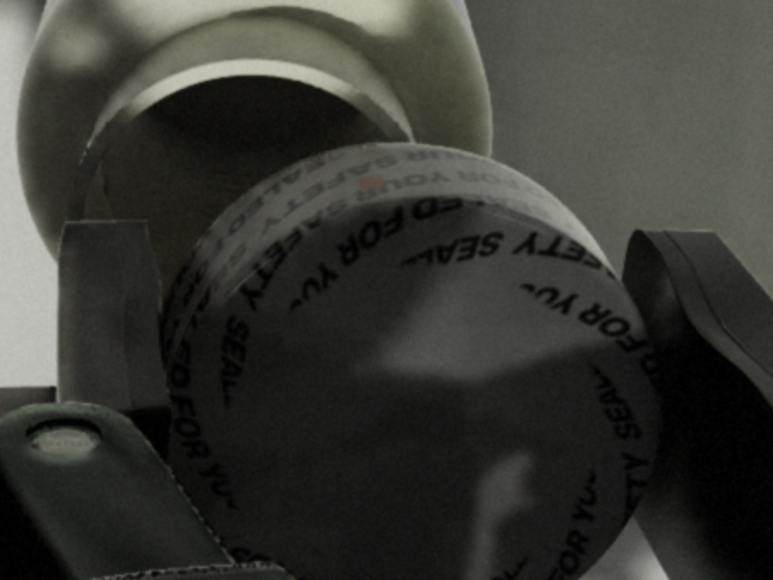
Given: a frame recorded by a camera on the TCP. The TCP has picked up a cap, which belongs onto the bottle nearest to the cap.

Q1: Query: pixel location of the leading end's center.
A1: (376, 345)
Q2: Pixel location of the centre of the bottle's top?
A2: (249, 238)
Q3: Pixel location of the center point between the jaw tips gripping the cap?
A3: (377, 322)
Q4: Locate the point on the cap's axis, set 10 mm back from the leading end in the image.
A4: (396, 397)
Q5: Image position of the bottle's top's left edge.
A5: (63, 250)
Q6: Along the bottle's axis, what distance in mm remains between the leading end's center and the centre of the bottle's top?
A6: 8 mm
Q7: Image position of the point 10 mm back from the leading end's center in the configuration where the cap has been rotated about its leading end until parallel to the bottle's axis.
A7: (382, 401)
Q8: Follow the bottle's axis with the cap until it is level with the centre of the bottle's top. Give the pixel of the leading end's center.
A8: (372, 307)
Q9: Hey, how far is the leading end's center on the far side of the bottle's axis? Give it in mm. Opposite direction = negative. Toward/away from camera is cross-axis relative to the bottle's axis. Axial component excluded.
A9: +7
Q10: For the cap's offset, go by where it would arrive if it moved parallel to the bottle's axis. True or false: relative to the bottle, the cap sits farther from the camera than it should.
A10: True
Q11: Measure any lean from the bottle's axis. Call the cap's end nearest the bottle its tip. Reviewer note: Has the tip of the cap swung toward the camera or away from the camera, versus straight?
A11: The tip has swung 2° away from the camera.
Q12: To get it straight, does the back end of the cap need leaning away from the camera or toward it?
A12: Away from the camera
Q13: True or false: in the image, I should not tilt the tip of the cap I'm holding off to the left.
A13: True
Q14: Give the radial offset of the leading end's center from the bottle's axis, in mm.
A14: 13
